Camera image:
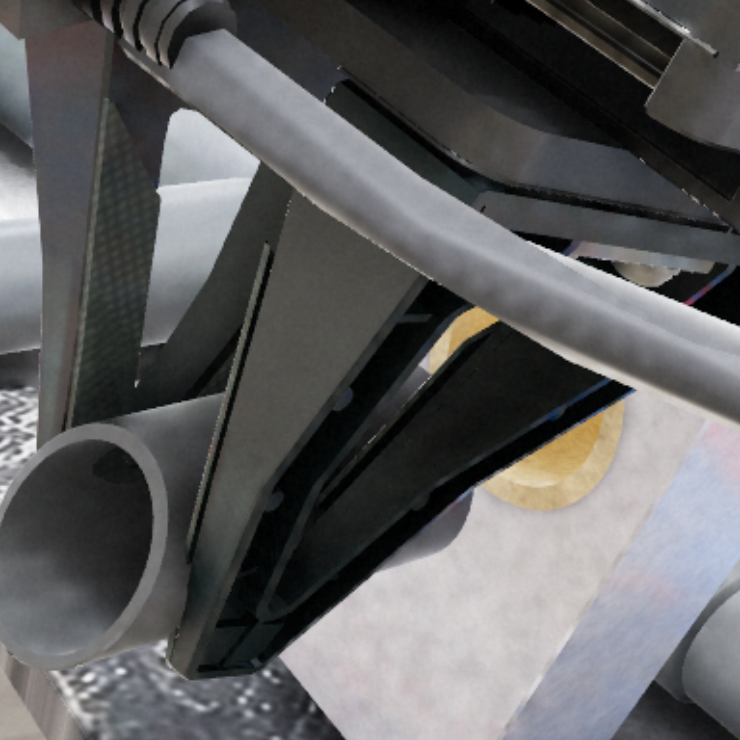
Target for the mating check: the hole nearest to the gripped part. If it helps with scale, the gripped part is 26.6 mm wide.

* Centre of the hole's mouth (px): [522, 385]
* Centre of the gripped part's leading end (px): [400, 457]
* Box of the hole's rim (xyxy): [446, 283, 603, 486]
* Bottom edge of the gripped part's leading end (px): [427, 556]
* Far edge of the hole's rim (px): [451, 406]
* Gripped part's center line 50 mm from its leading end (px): [93, 540]
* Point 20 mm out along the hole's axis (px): [423, 412]
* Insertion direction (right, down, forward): [0.77, -0.22, 0.60]
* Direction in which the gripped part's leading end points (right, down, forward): [0.77, -0.21, 0.60]
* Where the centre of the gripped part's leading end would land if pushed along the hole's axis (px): [565, 409]
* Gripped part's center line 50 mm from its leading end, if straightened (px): [96, 545]

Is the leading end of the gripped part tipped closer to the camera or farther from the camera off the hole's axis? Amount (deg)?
0°

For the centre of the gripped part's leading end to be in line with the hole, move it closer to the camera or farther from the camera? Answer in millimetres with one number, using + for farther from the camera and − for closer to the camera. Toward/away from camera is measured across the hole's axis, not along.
6.6

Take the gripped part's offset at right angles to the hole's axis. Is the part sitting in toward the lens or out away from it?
in

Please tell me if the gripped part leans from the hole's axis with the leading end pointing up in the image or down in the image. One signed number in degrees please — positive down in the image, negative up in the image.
1

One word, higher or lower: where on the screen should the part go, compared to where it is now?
higher

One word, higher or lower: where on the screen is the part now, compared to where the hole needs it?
lower
